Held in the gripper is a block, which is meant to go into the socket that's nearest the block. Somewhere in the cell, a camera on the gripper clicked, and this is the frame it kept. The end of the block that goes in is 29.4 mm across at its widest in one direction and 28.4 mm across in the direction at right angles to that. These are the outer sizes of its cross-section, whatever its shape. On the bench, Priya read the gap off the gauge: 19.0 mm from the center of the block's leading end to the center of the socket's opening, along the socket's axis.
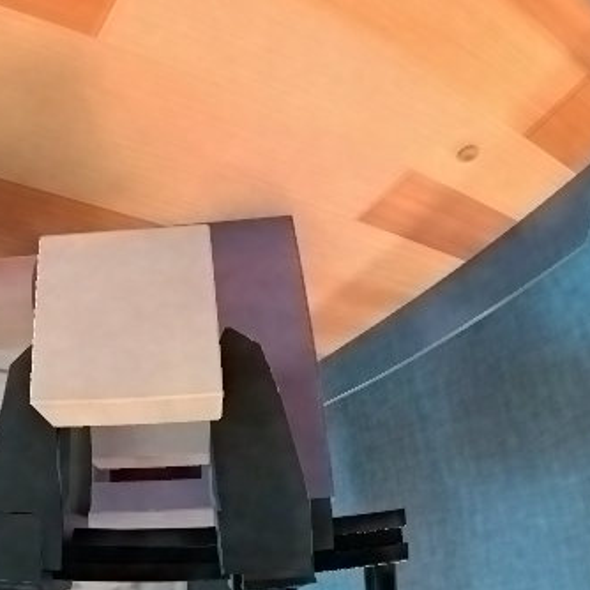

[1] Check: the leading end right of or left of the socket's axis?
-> Right

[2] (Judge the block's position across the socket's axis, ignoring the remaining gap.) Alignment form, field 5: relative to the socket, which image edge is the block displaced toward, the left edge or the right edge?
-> Right edge

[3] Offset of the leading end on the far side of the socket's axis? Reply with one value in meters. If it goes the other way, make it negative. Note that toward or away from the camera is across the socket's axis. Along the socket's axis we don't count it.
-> -0.0029

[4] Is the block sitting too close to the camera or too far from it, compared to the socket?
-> Too close

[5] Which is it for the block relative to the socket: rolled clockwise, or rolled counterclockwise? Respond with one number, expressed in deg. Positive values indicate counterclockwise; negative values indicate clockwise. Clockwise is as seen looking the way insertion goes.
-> 0

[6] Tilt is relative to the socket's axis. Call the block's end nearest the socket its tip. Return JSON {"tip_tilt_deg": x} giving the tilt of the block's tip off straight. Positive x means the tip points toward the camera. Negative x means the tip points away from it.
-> {"tip_tilt_deg": -6}

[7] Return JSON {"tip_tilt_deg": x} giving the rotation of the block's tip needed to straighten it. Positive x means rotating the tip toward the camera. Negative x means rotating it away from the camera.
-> {"tip_tilt_deg": 6}
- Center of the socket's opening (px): (146, 428)
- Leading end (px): (156, 409)
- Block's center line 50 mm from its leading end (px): (131, 336)
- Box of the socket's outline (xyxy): [92, 375, 202, 482]
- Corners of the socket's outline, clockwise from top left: (96, 381), (197, 375), (202, 478), (92, 482)
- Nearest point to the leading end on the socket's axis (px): (136, 405)
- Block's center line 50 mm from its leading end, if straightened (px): (121, 311)
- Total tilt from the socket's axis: 6°
